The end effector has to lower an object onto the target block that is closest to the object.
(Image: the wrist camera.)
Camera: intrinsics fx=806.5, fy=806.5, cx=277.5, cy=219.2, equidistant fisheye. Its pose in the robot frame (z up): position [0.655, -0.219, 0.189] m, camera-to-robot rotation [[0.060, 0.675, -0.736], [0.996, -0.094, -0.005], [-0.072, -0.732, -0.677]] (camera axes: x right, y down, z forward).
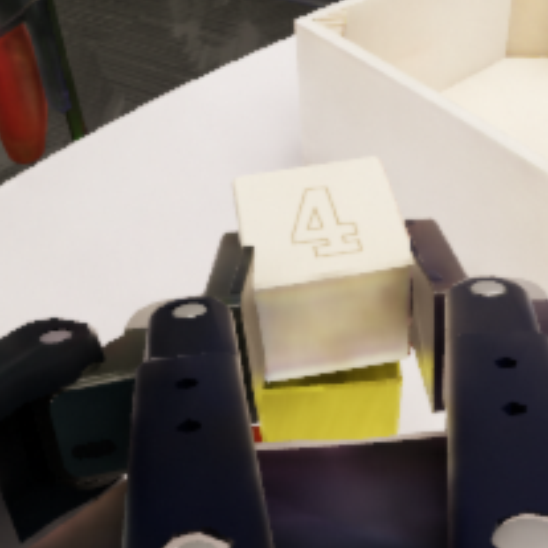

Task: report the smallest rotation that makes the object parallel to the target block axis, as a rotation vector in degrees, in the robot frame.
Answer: [-1, -1, 0]
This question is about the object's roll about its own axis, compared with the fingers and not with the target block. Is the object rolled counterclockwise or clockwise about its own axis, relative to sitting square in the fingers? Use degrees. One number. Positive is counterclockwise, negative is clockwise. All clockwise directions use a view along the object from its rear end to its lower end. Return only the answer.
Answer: 7
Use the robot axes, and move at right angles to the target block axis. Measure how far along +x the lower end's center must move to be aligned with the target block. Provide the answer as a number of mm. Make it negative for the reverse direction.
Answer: -0.3
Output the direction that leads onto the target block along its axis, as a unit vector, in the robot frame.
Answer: [0.00, 0.00, -1.00]
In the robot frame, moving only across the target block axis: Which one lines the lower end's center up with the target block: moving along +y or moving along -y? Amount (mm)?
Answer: -y, 0.5 mm
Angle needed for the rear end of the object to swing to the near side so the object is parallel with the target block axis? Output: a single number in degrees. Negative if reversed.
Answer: -1
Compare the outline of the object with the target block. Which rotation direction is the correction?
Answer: Clockwise
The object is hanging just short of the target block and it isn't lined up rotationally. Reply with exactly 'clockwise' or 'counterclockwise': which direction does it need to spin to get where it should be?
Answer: clockwise
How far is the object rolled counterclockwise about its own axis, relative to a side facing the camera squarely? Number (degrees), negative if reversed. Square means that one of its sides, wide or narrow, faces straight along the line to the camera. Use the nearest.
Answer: 7
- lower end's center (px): (325, 315)
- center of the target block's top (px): (323, 329)
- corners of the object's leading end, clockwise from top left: (247, 275), (379, 253), (412, 360), (264, 385)
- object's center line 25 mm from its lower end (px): (319, 229)
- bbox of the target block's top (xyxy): [252, 271, 404, 393]
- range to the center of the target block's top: 17.0 cm
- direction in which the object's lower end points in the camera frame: [0.09, 0.72, 0.69]
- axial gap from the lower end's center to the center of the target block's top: 4.7 mm
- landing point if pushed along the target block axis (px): (326, 330)
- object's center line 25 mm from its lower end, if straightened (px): (321, 227)
